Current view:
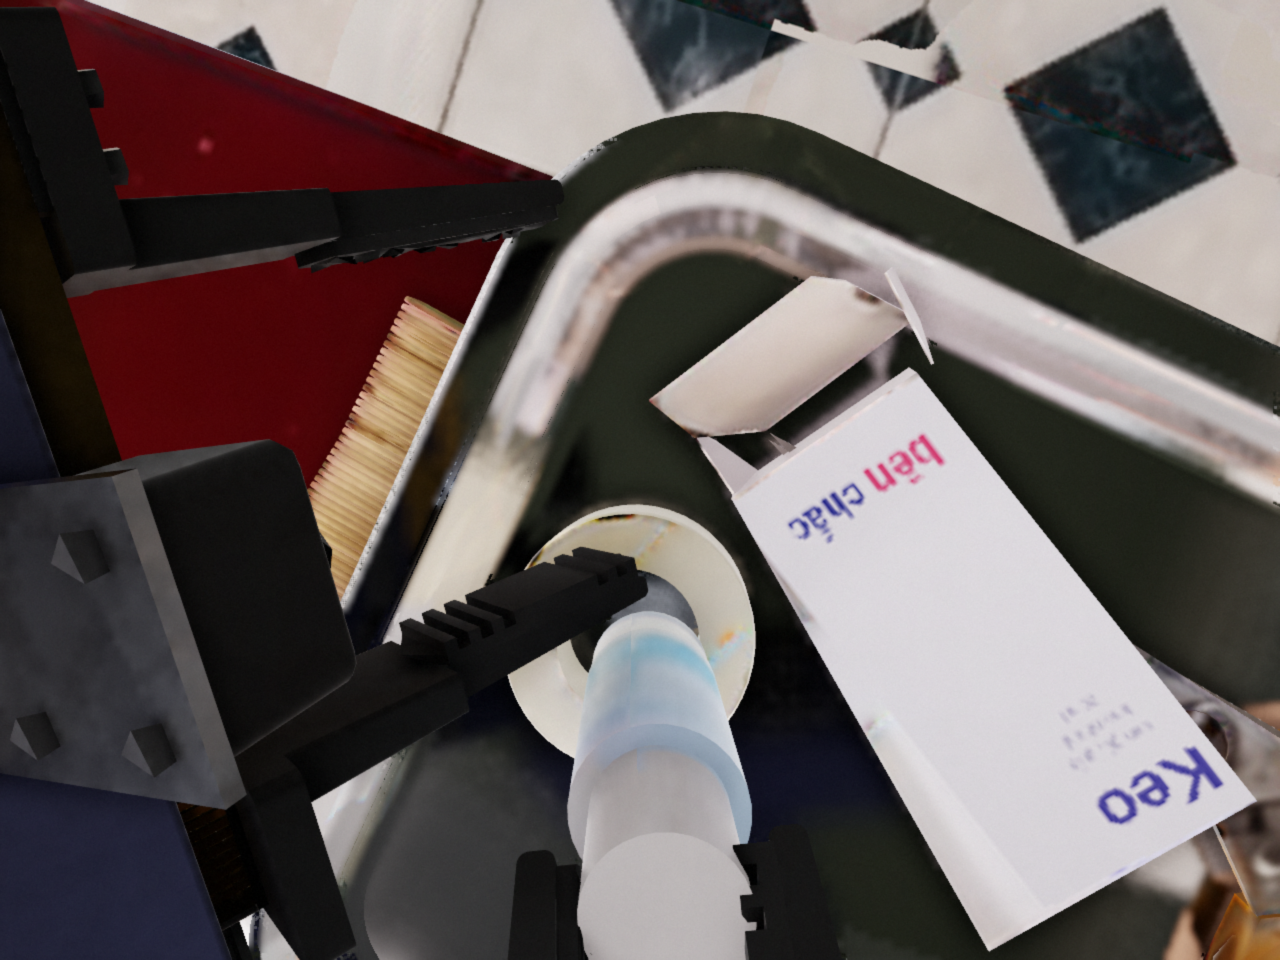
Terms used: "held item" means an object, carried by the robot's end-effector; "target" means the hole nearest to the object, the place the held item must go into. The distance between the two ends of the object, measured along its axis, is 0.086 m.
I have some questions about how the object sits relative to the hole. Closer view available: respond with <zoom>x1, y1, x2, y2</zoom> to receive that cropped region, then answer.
<zoom>410, 520, 820, 930</zoom>
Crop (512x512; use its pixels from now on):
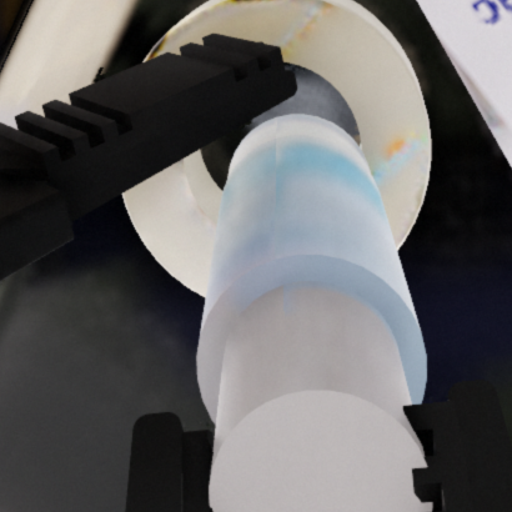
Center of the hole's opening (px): [271, 153]
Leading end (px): [299, 184]
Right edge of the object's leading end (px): [372, 184]
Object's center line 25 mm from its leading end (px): [303, 238]
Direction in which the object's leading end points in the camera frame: [-0.01, -0.07, 1.00]
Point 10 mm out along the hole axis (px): [266, 170]
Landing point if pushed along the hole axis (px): [300, 180]
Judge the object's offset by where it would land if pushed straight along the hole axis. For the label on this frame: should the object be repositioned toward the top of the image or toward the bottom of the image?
Top
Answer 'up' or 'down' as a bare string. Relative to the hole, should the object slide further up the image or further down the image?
up
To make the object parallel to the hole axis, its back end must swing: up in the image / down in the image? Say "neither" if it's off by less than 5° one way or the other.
neither
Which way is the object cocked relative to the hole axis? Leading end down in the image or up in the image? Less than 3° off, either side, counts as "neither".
neither
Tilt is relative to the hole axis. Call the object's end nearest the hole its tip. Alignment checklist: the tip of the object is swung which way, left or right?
left
